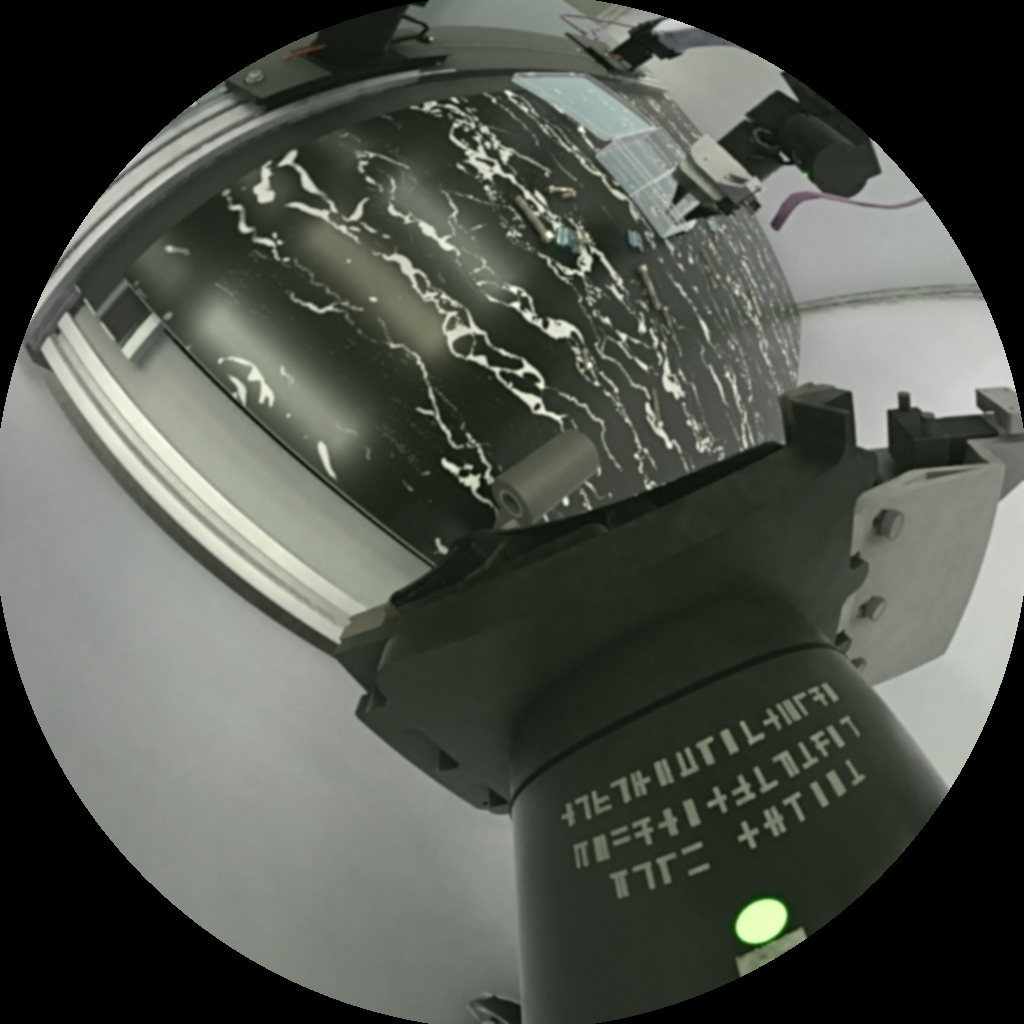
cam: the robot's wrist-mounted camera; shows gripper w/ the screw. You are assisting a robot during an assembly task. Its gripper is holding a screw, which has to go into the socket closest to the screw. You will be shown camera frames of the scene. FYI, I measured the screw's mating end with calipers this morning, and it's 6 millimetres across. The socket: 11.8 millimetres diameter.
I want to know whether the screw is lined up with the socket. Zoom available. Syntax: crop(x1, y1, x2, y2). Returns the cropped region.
crop(460, 470, 560, 570)
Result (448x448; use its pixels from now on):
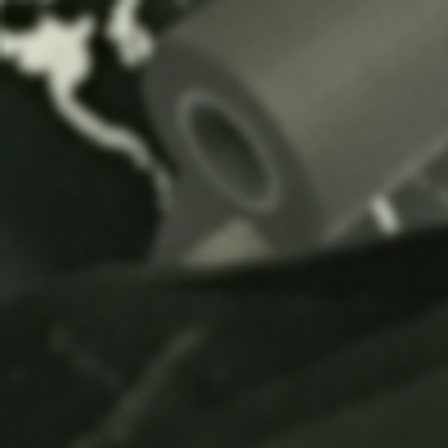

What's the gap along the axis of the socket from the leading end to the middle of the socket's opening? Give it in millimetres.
2.8 mm

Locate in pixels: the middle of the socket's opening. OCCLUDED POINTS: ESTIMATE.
[228, 151]

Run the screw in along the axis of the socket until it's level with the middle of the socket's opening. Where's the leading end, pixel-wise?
[276, 224]

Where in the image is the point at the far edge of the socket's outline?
[209, 168]

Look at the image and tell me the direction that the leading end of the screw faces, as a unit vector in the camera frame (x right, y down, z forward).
[0.72, -0.57, 0.40]

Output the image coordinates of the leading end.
[255, 241]

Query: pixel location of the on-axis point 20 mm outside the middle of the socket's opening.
[69, 272]

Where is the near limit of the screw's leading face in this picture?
[265, 234]

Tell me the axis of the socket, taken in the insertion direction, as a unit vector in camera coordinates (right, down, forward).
[0.73, -0.56, 0.40]
